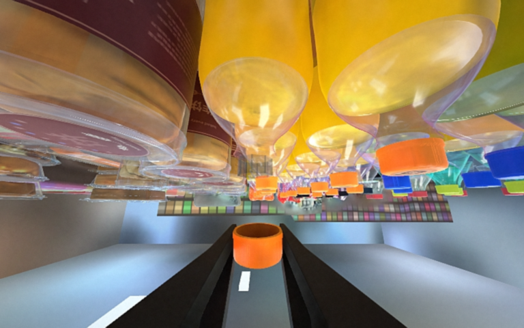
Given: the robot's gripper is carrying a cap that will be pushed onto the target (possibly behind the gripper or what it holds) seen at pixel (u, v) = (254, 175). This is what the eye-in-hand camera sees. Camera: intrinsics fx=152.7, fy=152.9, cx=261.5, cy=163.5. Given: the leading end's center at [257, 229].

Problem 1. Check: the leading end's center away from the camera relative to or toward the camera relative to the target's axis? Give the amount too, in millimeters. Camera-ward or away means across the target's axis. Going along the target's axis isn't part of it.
Can't tell exactly from this view: probably between 14.0 mm toward and 5.0 mm away. I'd look again from closer, or from another side.
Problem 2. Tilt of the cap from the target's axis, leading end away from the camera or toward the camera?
Toward
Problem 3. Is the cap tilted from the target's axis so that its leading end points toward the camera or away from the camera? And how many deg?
8° toward
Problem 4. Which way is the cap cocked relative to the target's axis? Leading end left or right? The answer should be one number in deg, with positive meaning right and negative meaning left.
-1
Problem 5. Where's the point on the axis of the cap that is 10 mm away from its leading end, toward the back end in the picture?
[257, 246]
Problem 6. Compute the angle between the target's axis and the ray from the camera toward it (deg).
80
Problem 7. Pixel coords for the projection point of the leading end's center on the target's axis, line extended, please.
[253, 227]
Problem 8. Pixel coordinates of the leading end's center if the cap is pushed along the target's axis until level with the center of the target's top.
[258, 173]
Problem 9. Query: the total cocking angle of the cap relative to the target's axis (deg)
8
